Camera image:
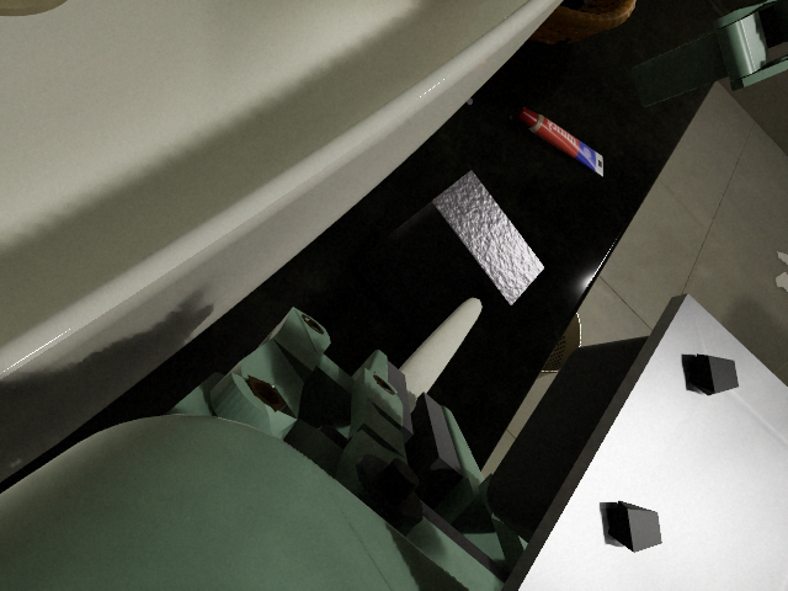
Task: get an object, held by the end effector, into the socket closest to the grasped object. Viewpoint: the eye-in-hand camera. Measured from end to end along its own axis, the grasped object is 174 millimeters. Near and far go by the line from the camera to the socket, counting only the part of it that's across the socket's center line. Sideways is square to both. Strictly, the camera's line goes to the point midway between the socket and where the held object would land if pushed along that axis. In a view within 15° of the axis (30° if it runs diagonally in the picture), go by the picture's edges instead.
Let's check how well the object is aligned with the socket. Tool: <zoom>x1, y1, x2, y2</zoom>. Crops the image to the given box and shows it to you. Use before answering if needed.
<zoom>420, 230, 560, 370</zoom>
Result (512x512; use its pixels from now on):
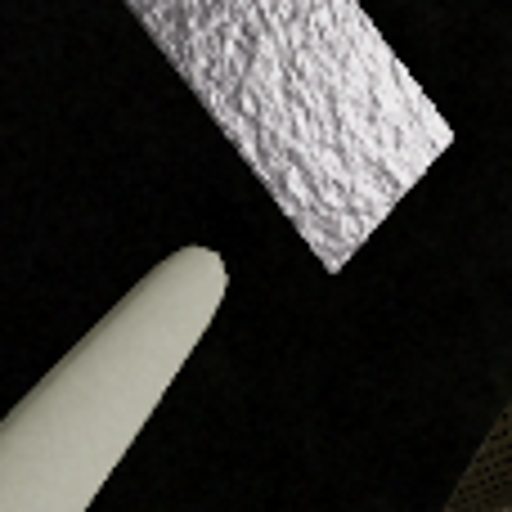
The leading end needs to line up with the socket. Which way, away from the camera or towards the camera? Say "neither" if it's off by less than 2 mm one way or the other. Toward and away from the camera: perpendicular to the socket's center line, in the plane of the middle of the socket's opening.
Away
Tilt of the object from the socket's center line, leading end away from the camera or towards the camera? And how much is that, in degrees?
8° towards
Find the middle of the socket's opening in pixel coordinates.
[225, 227]
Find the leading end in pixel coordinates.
[214, 255]
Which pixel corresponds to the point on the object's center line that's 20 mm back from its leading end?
[105, 388]
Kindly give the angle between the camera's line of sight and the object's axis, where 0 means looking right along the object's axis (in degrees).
57
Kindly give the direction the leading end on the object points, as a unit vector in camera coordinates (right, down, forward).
[0.60, -0.65, 0.47]
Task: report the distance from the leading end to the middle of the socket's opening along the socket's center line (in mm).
8.9
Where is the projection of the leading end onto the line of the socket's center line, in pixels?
[181, 273]
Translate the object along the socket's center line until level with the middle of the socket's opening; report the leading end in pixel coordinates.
[258, 208]
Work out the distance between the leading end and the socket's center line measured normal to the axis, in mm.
5.7
